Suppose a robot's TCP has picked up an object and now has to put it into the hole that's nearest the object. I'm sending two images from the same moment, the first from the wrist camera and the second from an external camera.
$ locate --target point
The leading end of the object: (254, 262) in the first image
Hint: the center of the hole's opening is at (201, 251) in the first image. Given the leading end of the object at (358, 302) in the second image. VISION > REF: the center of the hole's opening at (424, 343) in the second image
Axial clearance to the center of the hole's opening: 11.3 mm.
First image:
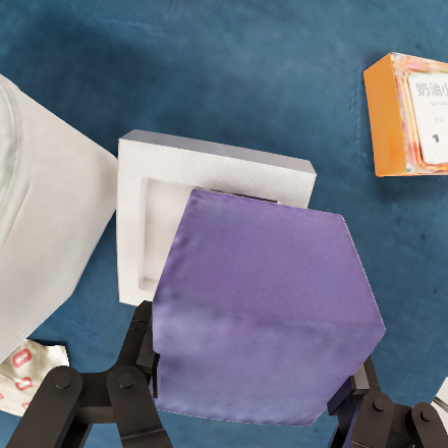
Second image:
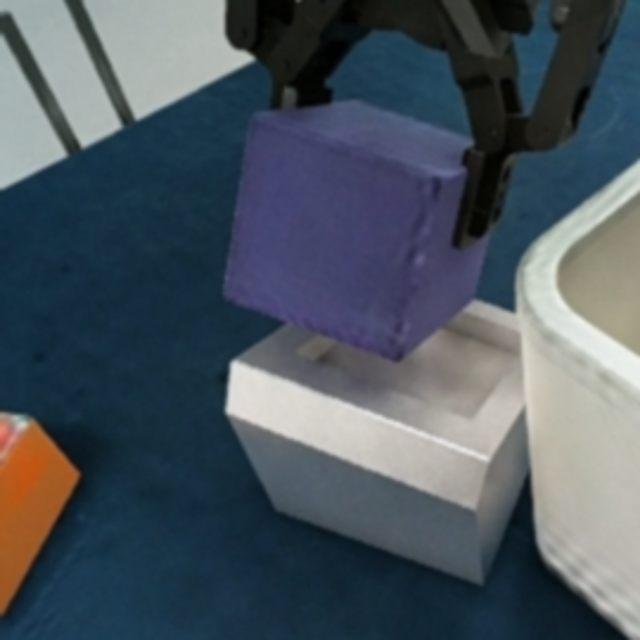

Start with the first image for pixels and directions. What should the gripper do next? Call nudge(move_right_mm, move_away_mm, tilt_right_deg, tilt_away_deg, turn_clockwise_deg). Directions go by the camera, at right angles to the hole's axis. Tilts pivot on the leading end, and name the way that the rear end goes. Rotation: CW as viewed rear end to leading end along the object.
nudge(-28.2, 5.2, 0, -4, -1)
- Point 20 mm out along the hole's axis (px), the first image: (195, 273)
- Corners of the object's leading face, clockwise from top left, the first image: (194, 185), (343, 214), (299, 317), (181, 299)
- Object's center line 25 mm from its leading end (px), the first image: (253, 297)
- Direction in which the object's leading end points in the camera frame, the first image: [0.00, -0.47, 0.88]
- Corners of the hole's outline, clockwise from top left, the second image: (293, 352), (386, 282), (532, 336), (471, 420)
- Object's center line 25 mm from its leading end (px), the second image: (370, 244)
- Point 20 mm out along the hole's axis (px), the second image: (433, 301)
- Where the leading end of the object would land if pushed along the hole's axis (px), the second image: (354, 326)
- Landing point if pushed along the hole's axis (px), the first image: (254, 250)
